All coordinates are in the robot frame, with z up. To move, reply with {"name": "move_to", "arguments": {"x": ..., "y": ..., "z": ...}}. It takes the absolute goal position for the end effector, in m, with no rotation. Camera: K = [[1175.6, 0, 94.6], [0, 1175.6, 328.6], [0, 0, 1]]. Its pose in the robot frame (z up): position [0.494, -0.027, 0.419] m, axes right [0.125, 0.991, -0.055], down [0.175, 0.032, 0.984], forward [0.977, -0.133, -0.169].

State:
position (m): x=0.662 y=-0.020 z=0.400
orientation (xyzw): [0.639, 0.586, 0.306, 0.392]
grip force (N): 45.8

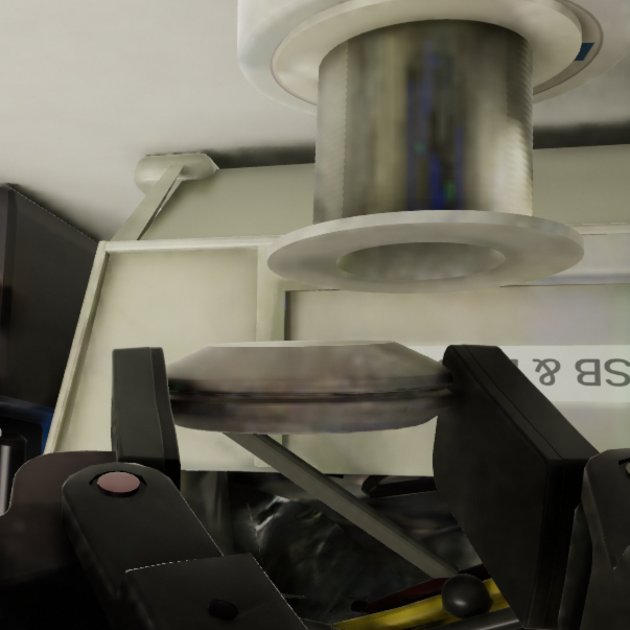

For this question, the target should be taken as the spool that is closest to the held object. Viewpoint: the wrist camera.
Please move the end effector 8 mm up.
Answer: {"name": "move_to", "arguments": {"x": 0.662, "y": -0.020, "z": 0.408}}
